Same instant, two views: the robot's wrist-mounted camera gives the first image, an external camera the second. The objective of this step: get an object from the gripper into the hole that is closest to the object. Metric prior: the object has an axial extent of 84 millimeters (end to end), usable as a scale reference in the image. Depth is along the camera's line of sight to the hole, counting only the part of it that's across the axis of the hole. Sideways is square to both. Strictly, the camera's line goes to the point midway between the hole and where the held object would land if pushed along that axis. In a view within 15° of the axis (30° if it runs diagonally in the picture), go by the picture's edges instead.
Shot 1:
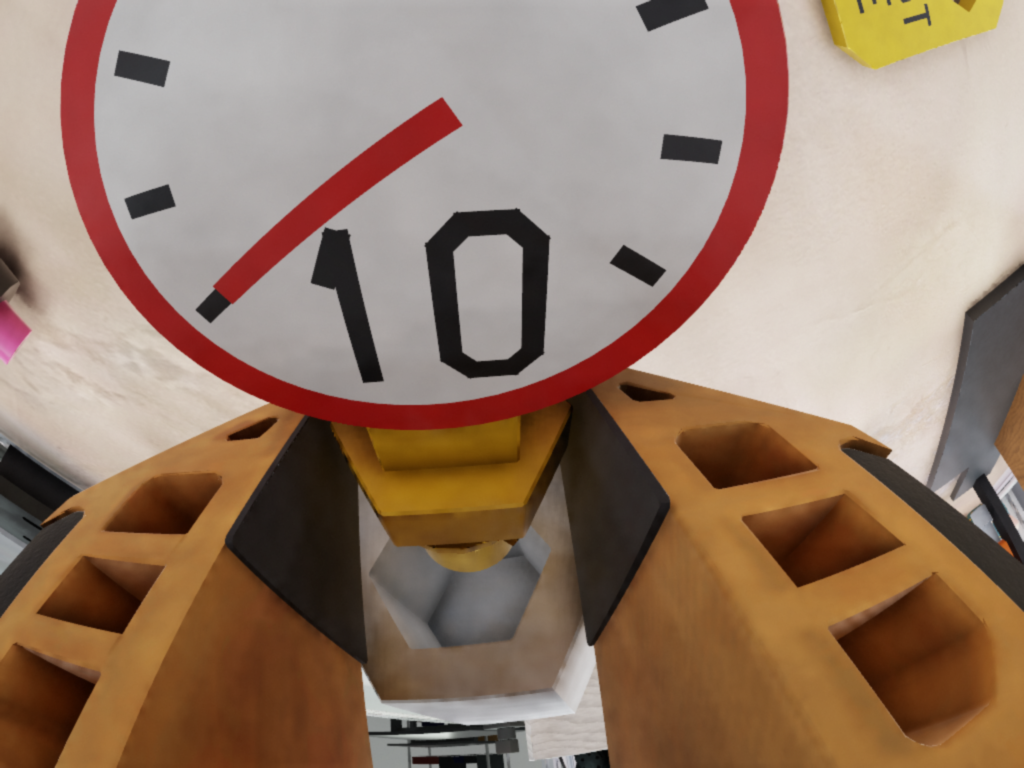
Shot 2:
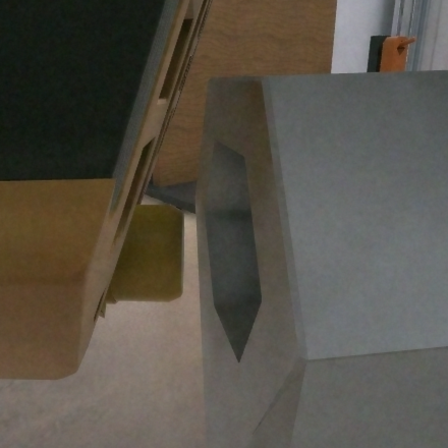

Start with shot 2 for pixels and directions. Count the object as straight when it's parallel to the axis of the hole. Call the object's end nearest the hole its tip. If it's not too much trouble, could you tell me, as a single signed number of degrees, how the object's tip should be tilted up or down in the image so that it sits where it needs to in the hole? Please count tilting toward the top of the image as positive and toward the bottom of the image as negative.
+5.2°
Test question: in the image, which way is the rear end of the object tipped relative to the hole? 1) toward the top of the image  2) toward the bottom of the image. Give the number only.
1
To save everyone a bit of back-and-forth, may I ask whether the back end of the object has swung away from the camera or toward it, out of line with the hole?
Away
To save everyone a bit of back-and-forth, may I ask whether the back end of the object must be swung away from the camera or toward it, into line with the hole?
Toward
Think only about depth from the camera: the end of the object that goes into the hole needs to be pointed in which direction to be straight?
Away from the camera
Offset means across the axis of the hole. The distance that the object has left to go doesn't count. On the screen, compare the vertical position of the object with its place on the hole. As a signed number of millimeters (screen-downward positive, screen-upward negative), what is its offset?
+0.7 mm
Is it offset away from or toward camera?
Away
